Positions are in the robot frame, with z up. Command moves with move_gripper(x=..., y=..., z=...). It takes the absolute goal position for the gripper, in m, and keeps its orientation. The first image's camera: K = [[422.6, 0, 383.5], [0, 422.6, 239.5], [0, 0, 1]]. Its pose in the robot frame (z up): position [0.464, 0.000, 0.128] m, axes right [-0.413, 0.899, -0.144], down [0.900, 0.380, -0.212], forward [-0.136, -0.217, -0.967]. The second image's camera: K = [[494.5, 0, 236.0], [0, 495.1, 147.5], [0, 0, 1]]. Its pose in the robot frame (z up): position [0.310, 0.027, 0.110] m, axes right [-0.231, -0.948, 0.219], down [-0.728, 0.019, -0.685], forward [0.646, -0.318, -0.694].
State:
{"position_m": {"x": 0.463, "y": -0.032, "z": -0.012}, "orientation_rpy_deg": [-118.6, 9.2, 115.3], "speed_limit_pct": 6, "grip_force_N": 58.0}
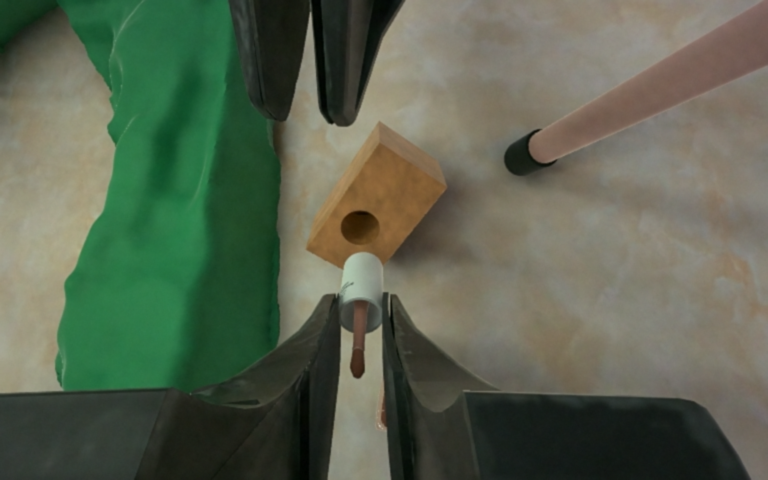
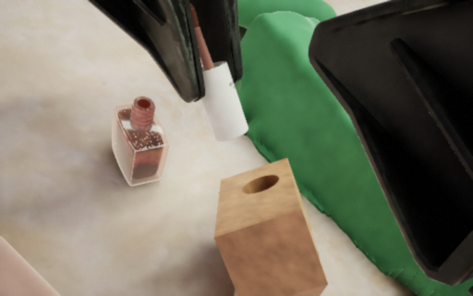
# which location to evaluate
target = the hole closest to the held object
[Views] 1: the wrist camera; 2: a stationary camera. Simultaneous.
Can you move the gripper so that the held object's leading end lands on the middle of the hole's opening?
move_gripper(x=0.447, y=-0.044, z=-0.027)
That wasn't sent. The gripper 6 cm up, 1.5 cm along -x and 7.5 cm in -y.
move_gripper(x=0.448, y=-0.107, z=0.048)
